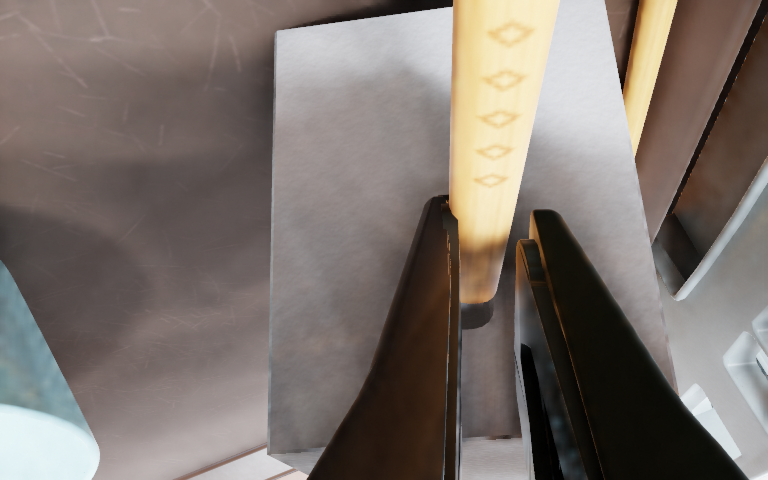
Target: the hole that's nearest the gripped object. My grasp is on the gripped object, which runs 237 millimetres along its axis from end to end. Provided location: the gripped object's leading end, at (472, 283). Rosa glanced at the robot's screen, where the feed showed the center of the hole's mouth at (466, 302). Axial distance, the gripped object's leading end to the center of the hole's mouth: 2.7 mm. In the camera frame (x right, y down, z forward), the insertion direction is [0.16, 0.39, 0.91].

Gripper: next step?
Tilt the gripped object's tail end 5° left, pivoting on its leading end. Move the gripped object 1.4 mm left and 1.9 mm closer to the camera. Then push it straight in.
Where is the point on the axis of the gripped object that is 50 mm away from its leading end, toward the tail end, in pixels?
(495, 89)
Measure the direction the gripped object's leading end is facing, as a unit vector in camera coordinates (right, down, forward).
[0.06, 0.39, 0.92]
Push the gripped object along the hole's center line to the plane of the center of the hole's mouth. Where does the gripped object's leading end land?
(473, 289)
